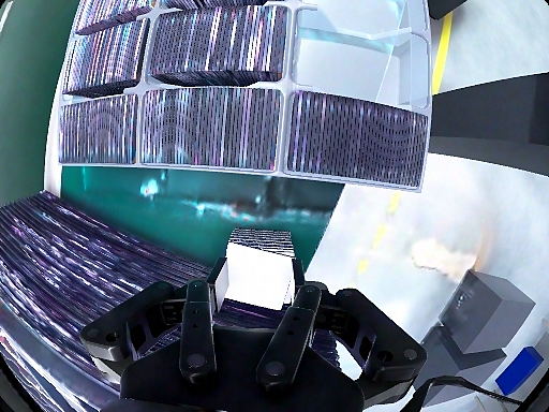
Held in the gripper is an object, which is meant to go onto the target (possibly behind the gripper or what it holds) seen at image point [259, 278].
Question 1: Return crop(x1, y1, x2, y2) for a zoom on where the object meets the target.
crop(190, 170, 330, 310)
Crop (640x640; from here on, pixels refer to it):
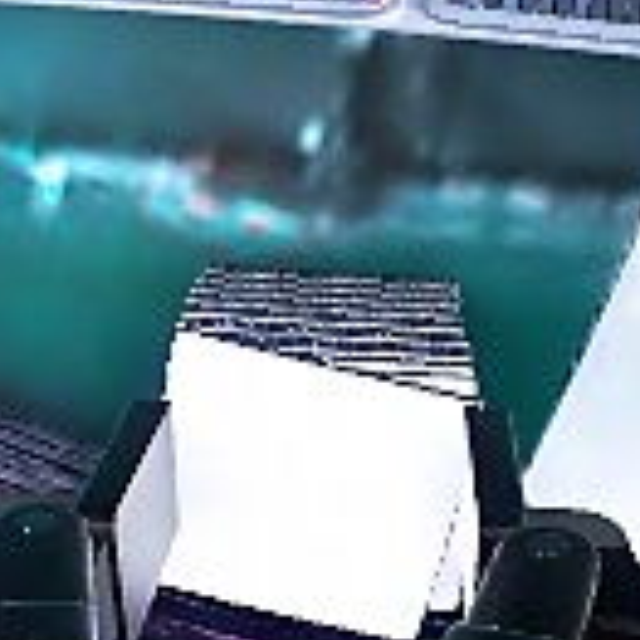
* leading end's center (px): (302, 491)
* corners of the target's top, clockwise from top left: (164, 359), (479, 378), (458, 612), (179, 592)
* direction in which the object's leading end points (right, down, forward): [0.02, -0.19, 0.98]
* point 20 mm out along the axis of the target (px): (304, 569)
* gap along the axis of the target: 4.3 mm
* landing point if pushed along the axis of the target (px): (305, 477)
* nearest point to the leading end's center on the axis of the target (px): (315, 510)

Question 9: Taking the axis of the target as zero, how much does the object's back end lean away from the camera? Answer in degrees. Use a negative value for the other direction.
-4.9

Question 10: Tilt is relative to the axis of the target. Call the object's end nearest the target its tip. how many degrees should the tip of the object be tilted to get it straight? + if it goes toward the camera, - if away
+4.9°

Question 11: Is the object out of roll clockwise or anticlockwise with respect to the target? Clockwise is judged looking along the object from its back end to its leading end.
clockwise

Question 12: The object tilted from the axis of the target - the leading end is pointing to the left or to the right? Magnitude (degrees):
left, 0.3 degrees

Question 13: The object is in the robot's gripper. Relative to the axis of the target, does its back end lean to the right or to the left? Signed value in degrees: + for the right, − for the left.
+0.3

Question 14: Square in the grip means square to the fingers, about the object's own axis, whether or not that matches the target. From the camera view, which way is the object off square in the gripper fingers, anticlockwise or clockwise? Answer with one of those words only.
clockwise

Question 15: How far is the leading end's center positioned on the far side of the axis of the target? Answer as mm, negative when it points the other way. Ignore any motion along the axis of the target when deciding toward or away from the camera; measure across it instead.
-3.1

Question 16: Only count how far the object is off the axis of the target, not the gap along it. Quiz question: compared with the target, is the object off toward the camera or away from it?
Toward it
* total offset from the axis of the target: 4.0 mm
